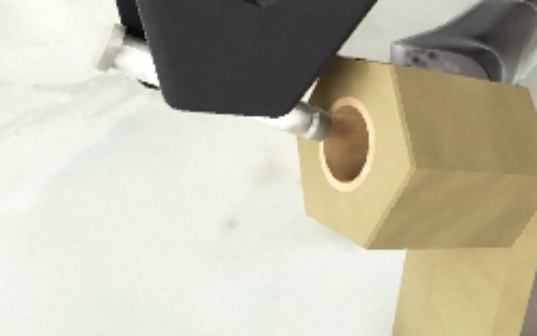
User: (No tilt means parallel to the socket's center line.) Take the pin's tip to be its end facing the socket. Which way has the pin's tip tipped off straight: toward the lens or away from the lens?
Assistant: Toward the lens, by 9°.

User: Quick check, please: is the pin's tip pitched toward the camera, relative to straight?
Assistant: Yes

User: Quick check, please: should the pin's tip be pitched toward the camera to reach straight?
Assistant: No

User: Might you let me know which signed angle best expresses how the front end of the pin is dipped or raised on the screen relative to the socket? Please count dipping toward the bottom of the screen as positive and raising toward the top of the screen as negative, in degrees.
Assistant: +13°

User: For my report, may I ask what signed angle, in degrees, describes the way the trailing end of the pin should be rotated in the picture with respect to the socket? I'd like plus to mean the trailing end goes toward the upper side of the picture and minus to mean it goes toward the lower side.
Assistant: -13°

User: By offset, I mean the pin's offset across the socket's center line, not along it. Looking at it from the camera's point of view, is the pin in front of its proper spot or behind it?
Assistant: behind

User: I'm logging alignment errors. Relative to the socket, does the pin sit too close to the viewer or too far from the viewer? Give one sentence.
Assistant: It sits too far from the viewer.

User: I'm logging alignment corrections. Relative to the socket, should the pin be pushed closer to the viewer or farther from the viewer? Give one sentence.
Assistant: It should be pushed closer to the viewer.

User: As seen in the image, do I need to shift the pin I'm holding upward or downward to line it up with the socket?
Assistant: downward

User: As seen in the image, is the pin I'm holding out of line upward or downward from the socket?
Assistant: upward
